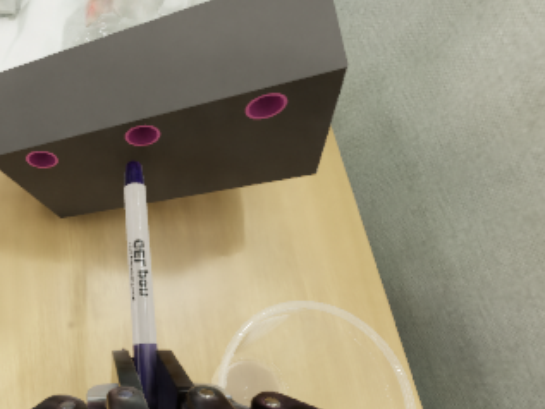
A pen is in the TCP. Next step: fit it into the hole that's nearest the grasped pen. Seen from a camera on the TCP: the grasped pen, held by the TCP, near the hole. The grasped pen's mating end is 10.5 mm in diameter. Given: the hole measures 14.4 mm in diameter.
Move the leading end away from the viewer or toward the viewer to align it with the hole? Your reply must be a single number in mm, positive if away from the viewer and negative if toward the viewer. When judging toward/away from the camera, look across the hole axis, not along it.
-9

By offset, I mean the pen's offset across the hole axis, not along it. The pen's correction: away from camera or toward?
Toward the camera.

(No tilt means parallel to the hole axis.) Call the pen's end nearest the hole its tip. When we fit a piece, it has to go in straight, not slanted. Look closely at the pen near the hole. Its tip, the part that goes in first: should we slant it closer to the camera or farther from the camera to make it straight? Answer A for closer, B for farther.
A

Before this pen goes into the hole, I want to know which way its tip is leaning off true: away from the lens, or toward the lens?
Away from the lens

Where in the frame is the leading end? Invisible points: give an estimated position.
[133, 162]

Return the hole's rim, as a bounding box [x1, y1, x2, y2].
[127, 126, 157, 144]

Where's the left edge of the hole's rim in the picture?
[127, 137]

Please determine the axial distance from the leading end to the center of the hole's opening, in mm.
9 mm

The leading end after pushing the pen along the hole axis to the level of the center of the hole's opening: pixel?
[132, 147]

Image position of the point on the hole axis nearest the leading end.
[143, 152]

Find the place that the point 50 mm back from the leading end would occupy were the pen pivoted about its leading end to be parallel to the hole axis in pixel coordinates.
[137, 257]

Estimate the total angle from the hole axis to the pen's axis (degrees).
2°
